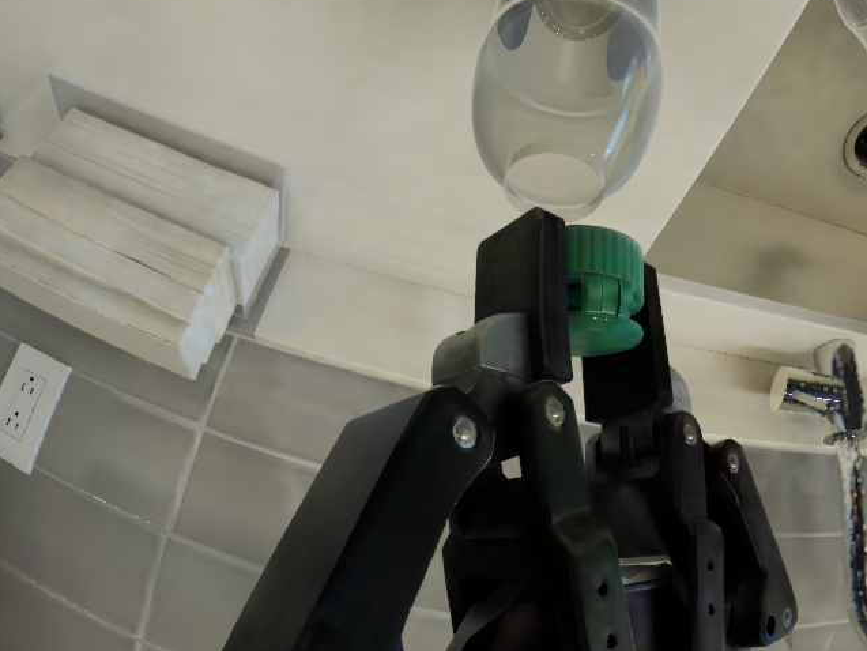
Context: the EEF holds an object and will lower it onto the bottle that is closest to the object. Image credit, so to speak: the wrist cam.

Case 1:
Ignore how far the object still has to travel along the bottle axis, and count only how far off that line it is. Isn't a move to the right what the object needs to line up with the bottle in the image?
No

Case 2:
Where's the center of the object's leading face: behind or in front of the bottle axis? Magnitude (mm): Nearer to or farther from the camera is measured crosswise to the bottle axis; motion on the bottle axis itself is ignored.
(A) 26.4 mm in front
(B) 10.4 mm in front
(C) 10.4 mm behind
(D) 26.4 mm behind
C

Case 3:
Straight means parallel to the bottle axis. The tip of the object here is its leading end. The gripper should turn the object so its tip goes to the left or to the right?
So the tip goes to the right.

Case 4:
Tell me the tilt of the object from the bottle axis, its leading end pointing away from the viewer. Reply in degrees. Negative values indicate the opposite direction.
-11

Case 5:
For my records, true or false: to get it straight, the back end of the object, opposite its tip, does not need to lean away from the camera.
True

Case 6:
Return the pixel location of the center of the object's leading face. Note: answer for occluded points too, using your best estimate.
x=579, y=255

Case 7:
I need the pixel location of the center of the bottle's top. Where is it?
x=554, y=177

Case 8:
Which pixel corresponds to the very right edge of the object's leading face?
x=641, y=257

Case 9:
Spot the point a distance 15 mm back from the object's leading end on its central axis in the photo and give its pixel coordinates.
x=578, y=315

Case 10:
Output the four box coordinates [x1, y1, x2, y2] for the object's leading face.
[515, 224, 642, 280]

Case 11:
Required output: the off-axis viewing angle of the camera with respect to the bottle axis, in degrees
45

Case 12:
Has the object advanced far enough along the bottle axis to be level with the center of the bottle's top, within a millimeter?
No

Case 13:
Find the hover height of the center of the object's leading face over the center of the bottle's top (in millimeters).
14.1

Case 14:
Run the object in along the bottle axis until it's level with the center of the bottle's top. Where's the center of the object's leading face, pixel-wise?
x=583, y=210

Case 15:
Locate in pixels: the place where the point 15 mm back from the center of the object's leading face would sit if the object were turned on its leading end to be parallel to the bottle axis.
x=574, y=309

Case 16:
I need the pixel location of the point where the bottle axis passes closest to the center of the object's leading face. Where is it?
x=548, y=222
